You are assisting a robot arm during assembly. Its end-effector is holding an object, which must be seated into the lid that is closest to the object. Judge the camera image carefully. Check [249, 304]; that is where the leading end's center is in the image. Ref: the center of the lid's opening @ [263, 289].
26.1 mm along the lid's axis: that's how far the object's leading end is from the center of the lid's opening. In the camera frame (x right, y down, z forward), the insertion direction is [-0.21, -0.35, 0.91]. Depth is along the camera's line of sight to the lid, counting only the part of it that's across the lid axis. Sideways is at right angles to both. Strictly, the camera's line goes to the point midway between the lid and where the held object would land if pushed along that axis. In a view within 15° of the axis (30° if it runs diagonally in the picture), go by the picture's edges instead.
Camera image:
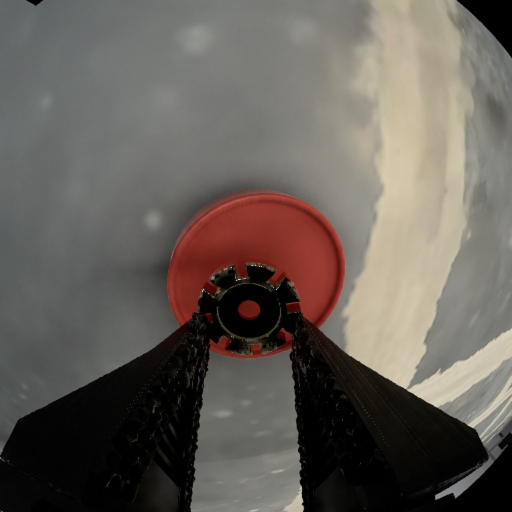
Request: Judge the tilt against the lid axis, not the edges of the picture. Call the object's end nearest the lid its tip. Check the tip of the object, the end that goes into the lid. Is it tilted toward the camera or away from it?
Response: Away from it
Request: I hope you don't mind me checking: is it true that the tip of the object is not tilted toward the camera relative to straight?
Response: Yes
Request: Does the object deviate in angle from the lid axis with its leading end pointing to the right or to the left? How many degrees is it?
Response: 10 degrees right
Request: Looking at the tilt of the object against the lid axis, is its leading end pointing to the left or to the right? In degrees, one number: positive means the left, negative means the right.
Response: -10
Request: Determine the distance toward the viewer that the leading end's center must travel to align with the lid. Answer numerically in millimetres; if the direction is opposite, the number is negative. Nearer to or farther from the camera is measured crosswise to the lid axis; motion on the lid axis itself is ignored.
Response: -12.0
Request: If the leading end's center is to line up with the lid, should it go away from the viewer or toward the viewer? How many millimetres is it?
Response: 12.0 mm away
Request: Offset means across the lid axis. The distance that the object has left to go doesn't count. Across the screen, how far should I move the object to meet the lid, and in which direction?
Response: 7.9 mm to the right
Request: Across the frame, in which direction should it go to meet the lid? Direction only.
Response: right
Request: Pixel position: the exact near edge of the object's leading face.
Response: [231, 260]
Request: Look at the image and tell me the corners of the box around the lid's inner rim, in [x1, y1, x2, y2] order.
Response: [173, 200, 341, 355]
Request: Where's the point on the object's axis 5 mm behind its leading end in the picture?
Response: [249, 310]
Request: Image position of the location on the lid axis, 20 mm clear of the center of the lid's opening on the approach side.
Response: [274, 311]
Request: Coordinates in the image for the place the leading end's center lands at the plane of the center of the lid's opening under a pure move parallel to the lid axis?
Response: [239, 275]
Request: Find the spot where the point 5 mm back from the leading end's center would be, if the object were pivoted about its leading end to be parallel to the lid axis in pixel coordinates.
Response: [252, 311]
